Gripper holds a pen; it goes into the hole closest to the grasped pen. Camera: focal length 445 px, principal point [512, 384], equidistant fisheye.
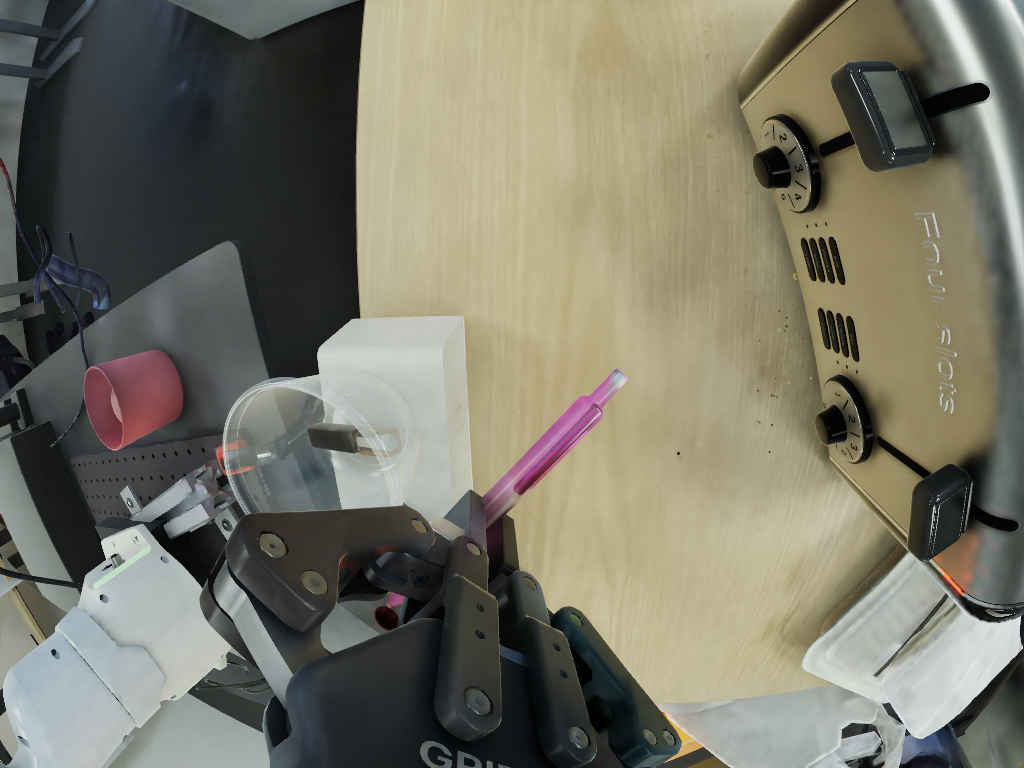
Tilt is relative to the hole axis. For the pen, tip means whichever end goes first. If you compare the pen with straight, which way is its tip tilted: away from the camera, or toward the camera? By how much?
Toward the camera, 5 degrees
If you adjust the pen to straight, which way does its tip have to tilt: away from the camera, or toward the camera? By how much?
Away from the camera, 5 degrees
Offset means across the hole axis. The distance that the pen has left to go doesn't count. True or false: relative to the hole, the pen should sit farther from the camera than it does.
False
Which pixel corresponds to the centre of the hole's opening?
[387, 618]
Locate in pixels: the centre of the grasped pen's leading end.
[388, 605]
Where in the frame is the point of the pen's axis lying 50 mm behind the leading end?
[453, 545]
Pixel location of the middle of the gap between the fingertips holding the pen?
[474, 522]
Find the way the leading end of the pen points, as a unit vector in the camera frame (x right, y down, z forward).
[-0.65, 0.72, 0.23]
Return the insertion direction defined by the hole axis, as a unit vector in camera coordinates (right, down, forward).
[-0.65, 0.70, 0.31]
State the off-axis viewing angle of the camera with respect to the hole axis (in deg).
40°
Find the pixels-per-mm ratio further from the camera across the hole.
1.6
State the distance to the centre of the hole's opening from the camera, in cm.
21.4 cm
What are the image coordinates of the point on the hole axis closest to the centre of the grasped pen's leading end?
[391, 615]
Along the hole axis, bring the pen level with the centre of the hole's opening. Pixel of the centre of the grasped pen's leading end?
[385, 608]
